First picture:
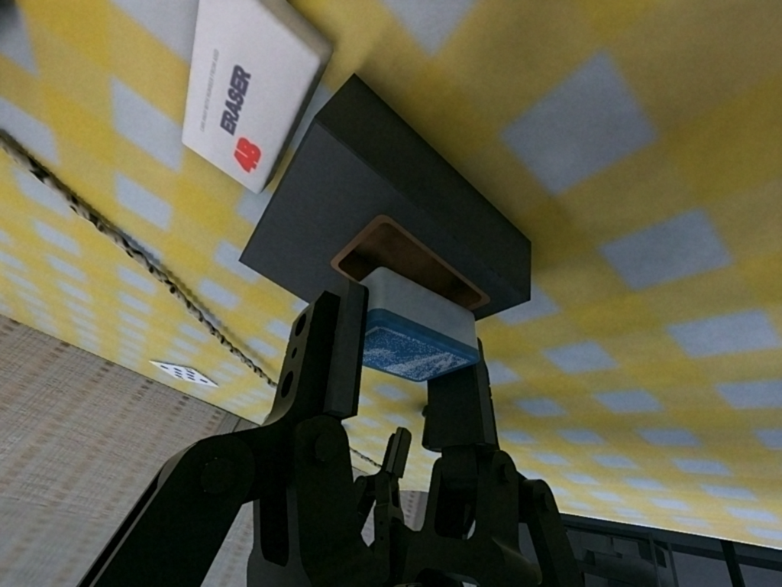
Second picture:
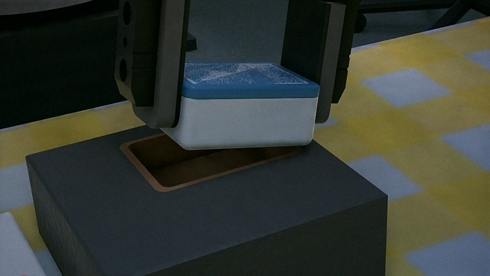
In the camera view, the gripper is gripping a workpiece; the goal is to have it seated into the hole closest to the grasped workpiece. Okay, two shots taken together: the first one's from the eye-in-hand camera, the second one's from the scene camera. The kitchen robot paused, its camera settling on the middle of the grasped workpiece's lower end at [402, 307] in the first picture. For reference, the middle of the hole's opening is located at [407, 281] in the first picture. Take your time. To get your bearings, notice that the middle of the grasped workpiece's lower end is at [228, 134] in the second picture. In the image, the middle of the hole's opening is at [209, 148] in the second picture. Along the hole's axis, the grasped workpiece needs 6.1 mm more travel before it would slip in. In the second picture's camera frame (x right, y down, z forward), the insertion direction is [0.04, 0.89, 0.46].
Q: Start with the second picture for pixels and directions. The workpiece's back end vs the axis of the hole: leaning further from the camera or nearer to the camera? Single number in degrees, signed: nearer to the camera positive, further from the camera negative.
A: -10
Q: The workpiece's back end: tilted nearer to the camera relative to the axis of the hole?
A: no
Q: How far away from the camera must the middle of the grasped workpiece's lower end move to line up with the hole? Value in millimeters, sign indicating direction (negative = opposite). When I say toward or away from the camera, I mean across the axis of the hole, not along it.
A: +3
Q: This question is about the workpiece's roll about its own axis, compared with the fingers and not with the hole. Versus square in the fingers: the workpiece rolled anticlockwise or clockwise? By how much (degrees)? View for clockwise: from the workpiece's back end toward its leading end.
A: 0 degrees
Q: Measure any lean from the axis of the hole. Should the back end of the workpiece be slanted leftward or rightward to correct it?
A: It should be slanted leftward.
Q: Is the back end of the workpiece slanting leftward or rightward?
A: It slants rightward.
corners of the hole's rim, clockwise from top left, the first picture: [335, 265], [384, 219], [485, 298], [423, 325]
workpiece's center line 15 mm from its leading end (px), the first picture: [402, 346]
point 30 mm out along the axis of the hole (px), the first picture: [383, 358]
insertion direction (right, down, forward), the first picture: [0.26, -0.77, 0.59]
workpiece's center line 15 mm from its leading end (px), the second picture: [233, 85]
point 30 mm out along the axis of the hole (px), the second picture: [202, 57]
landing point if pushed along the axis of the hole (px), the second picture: [229, 151]
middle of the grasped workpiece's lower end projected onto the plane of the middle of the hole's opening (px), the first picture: [406, 293]
